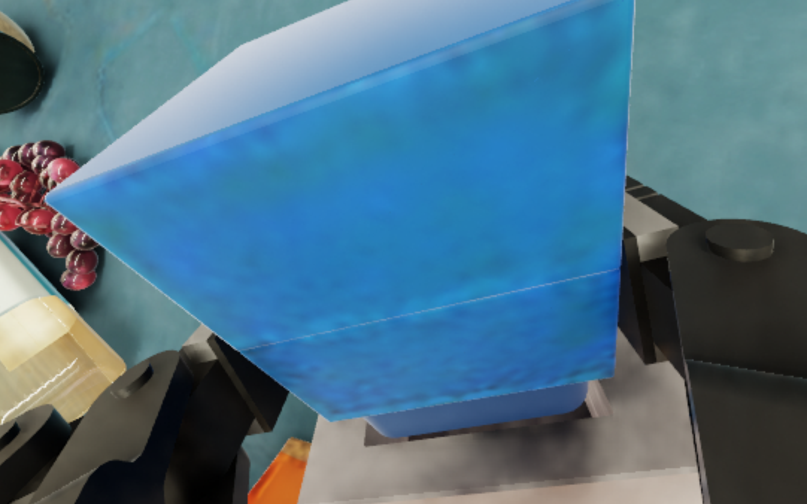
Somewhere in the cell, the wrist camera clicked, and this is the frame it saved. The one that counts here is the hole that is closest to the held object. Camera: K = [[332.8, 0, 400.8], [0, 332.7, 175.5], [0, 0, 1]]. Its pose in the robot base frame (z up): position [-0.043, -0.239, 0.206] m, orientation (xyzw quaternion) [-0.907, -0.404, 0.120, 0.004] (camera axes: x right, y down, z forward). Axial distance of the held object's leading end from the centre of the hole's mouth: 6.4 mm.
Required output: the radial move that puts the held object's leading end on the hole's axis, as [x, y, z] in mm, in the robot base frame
[-0.2, 0.9, -0.9]

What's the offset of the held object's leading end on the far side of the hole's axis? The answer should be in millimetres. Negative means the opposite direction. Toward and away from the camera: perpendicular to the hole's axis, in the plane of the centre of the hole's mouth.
-1.0

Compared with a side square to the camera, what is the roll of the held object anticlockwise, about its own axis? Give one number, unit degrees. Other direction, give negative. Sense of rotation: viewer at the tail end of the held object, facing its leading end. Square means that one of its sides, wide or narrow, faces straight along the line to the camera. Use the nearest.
-13

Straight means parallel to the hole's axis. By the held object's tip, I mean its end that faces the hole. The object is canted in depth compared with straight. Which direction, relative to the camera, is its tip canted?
Away from the camera

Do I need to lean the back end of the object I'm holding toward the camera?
No.

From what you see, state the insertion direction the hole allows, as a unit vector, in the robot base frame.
[0.74, -0.37, -0.56]
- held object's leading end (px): [458, 318]
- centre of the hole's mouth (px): [465, 328]
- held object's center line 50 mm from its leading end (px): [412, 213]
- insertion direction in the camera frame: [0.32, 0.85, 0.42]
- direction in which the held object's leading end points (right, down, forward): [0.33, 0.76, 0.57]
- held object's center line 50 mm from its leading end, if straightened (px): [411, 192]
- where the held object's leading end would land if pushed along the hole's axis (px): [463, 331]
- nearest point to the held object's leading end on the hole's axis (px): [460, 315]
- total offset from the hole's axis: 1.3 mm
